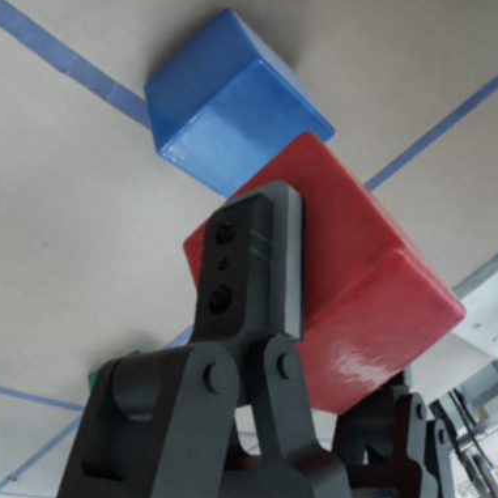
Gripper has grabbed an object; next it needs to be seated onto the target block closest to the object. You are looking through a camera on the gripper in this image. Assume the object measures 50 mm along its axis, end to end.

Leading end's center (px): [289, 224]
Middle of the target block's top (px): [251, 143]
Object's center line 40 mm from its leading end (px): [348, 322]
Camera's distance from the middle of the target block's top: 18.1 cm
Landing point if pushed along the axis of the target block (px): [251, 144]
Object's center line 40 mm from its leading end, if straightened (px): [341, 331]
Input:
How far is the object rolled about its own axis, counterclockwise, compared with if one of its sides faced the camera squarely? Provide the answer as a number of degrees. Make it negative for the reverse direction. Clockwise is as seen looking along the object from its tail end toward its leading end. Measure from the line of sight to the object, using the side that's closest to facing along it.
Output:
15
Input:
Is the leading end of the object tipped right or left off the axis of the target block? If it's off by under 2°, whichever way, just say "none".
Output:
Left
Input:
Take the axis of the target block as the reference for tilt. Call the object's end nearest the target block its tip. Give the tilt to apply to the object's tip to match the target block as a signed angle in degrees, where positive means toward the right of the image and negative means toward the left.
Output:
+4°
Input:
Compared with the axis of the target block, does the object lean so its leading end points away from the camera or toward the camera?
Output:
Away
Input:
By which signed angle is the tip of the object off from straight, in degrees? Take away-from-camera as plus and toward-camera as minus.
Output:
+4°
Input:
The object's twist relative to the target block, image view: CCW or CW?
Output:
CW
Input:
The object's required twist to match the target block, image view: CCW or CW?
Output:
CCW
